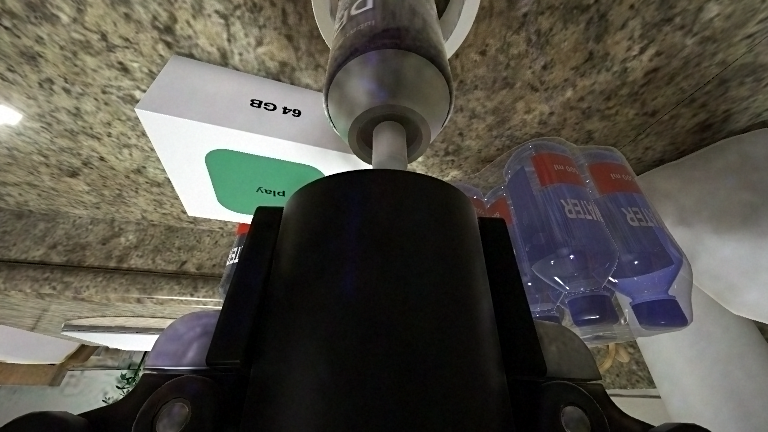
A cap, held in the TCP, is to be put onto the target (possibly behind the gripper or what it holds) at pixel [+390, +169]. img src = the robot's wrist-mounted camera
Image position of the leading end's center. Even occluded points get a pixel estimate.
[379, 226]
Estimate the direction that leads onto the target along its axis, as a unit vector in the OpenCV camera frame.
[-0.01, -0.85, 0.53]
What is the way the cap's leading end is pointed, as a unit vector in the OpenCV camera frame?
[0.00, -0.87, 0.49]
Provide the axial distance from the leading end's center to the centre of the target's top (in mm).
24.4
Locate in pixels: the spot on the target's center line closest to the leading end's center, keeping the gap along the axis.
[391, 233]
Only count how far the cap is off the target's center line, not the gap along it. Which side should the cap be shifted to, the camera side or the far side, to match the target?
The far side, 3.9 mm.
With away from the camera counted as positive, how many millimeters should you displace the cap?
3.9 mm
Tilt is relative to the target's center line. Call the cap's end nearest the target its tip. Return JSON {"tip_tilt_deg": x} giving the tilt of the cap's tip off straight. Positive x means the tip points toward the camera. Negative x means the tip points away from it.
{"tip_tilt_deg": 3}
